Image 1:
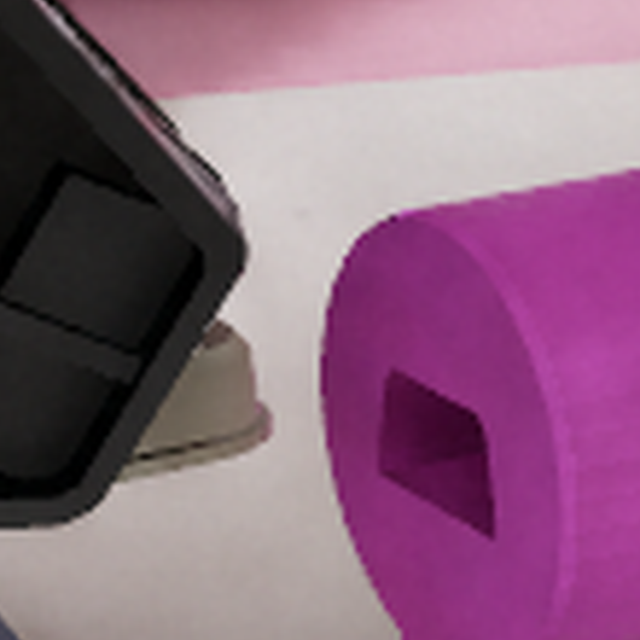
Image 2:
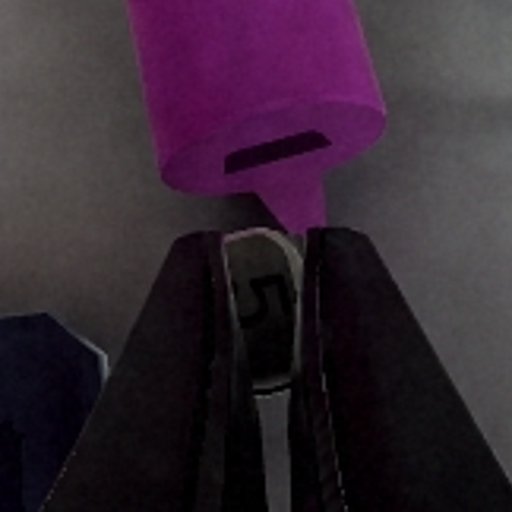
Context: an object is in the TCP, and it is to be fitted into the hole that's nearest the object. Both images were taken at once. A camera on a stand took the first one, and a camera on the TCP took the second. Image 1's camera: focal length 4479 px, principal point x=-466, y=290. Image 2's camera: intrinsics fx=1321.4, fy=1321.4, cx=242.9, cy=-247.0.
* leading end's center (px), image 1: x=249, y=361
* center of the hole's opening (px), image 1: x=435, y=449
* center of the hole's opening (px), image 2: x=274, y=150
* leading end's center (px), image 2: x=241, y=227
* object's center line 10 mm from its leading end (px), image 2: x=272, y=366
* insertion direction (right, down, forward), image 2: [-0.22, -0.79, 0.57]
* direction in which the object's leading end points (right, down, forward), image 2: [-0.22, -0.81, 0.54]
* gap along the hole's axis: 0.0062 m
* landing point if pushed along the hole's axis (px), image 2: x=224, y=149
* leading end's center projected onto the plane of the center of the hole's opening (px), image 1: x=387, y=335

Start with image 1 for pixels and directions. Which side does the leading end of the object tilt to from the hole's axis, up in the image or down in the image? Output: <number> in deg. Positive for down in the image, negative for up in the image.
-1

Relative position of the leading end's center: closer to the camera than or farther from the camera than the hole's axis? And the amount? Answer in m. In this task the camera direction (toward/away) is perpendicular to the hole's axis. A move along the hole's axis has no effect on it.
0.0021 m farther

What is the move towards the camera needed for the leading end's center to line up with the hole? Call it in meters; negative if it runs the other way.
0.0021
